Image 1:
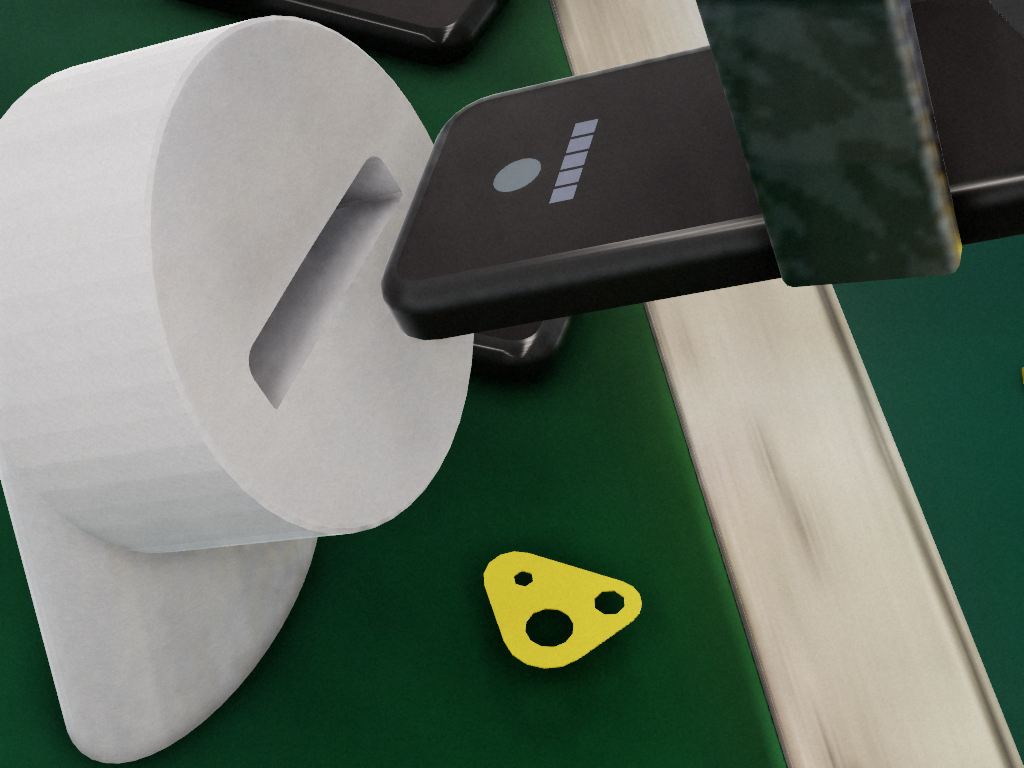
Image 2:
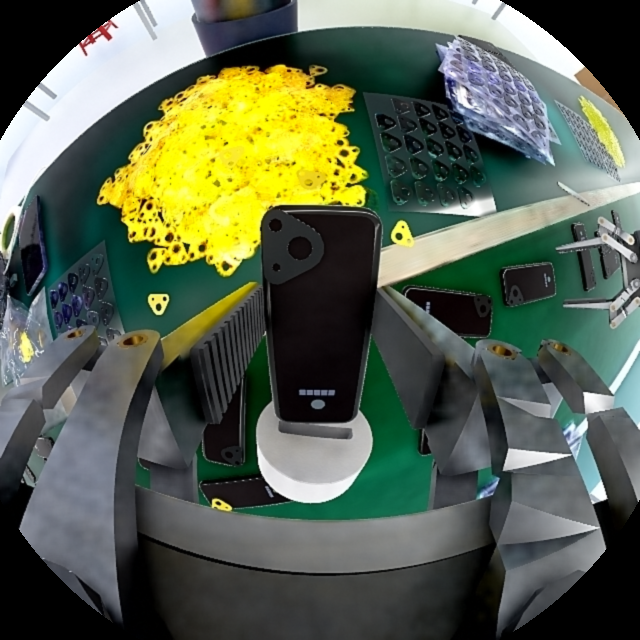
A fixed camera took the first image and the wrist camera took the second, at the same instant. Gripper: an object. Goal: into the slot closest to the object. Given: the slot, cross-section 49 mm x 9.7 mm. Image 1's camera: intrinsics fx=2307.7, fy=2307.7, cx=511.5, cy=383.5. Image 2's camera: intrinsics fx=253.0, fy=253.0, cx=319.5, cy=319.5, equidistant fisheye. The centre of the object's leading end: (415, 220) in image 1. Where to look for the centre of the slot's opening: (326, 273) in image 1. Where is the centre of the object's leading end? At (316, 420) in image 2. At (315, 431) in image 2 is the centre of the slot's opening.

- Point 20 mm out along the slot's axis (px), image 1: (436, 253)
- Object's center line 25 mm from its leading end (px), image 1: (573, 187)
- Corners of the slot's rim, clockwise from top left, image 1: (373, 145), (403, 194), (276, 411), (241, 361)
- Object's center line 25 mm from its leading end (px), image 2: (316, 389)
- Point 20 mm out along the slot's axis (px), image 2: (320, 412)
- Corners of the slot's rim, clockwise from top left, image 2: (279, 420), (352, 428), (353, 440), (277, 432)
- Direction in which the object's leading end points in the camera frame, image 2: [-0.03, 0.89, 0.45]
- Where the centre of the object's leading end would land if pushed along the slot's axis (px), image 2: (312, 436)
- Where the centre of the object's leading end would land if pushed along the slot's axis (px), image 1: (316, 239)
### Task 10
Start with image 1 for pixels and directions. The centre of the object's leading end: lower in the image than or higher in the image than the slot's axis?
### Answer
Higher
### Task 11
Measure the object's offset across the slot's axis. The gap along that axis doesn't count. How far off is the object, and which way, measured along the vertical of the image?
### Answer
5.1 mm toward the top
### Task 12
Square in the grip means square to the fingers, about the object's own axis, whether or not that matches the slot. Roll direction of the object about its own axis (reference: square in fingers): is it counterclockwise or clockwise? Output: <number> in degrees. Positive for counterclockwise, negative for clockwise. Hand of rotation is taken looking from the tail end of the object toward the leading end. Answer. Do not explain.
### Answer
+1
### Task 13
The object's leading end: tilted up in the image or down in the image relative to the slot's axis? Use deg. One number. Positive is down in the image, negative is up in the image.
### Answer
+1
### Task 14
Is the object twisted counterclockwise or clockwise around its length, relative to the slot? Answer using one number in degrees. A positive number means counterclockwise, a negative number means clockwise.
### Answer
+2
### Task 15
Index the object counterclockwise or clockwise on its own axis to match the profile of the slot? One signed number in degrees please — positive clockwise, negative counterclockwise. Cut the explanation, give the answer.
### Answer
+2
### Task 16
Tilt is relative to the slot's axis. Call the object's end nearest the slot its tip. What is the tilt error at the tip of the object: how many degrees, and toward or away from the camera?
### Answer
8° toward the camera
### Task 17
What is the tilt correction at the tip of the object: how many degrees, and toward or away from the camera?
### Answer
8° away from the camera
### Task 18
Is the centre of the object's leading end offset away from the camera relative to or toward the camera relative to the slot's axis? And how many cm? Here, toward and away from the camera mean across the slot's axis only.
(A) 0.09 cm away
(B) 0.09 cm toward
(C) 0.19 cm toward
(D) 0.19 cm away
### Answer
B
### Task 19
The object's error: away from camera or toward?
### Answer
Toward the camera.
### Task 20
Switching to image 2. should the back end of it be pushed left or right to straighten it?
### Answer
right
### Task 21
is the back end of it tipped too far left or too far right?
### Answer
left
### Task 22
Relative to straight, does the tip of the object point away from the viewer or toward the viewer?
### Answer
toward
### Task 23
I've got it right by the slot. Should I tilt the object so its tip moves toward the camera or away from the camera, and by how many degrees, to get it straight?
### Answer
Tip away from the camera, 3°
